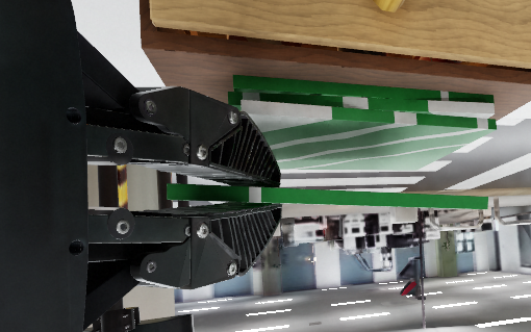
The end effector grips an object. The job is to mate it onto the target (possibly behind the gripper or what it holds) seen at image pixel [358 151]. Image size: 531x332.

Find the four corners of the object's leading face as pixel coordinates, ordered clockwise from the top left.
(166, 183), (488, 196), (418, 197), (224, 189)
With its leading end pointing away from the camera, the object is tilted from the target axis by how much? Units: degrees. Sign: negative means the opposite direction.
-7.4
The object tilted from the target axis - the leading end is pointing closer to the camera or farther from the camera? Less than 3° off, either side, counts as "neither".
closer
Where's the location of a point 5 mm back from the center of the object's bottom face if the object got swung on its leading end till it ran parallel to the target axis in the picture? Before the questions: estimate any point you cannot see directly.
(335, 200)
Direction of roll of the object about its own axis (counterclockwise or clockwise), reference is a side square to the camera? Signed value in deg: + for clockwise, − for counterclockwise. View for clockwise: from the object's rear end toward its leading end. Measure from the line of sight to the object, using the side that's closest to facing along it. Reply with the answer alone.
5.1
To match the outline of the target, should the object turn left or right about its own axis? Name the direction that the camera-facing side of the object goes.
right
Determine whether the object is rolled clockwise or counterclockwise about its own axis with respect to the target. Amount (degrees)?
counterclockwise, 7.6°
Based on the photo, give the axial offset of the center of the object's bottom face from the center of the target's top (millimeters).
32 mm
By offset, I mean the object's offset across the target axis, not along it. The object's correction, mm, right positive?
17 mm
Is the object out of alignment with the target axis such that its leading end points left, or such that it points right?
right
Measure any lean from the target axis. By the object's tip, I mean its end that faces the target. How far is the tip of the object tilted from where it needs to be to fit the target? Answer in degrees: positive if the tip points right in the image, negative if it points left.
+5.5°
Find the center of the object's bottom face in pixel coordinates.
(334, 192)
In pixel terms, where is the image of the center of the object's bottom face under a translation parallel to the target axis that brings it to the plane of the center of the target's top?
(331, 142)
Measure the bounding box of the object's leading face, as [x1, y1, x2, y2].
[166, 183, 488, 197]
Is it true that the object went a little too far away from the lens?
No
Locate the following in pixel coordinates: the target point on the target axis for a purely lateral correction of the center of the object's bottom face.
(361, 196)
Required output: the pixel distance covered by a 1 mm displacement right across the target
1.4
